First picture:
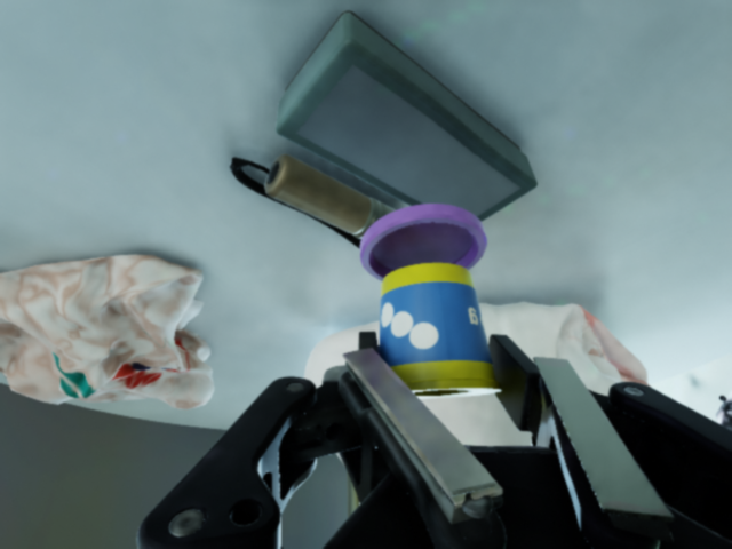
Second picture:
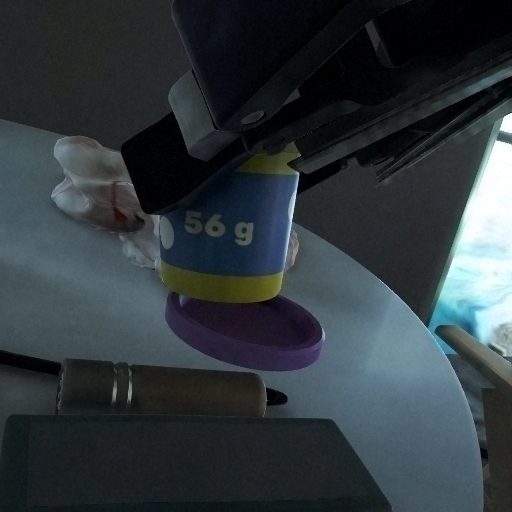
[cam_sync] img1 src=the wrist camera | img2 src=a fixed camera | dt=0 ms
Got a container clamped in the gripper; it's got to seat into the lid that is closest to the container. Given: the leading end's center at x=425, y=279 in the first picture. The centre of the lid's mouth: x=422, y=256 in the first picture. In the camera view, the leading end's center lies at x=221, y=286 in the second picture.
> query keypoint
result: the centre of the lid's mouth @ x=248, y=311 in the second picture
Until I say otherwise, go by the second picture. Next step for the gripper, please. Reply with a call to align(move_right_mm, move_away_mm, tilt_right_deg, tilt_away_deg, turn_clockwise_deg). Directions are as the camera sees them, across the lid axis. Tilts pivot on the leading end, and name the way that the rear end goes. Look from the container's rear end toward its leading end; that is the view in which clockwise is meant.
align(10.2, -3.4, 9, -5, 0)
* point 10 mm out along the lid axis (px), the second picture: x=256, y=282
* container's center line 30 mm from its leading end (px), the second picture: x=230, y=191
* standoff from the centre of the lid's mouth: 4.8 mm
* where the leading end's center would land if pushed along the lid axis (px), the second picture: x=217, y=299
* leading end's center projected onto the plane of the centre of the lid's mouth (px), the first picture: x=424, y=269

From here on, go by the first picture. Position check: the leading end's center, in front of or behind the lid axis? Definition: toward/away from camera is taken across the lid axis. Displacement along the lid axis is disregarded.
behind

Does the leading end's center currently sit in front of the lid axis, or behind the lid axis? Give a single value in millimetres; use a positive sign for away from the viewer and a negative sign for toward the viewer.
10.8
